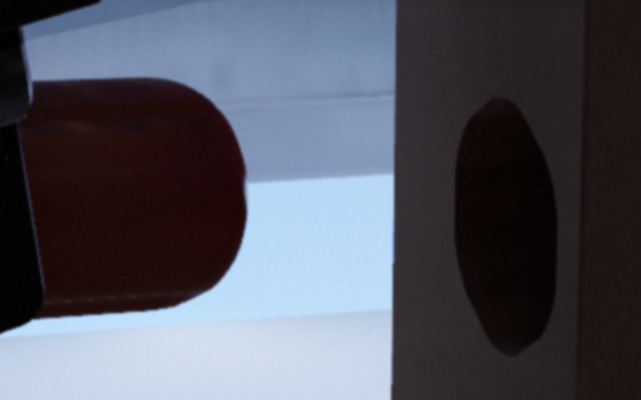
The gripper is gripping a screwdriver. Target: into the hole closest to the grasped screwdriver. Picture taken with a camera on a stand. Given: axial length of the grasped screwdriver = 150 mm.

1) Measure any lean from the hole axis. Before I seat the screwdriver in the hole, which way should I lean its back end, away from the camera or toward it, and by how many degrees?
Away from the camera, by 12 degrees.
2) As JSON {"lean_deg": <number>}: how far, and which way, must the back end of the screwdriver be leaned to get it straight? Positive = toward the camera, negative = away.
{"lean_deg": -12}
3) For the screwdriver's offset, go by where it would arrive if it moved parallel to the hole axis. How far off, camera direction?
1 mm too close to the camera.
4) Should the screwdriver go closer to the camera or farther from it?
Farther
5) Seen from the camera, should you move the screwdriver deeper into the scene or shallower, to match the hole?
Deeper
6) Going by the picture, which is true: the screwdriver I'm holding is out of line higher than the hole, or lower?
higher
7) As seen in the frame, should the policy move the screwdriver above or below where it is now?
Below
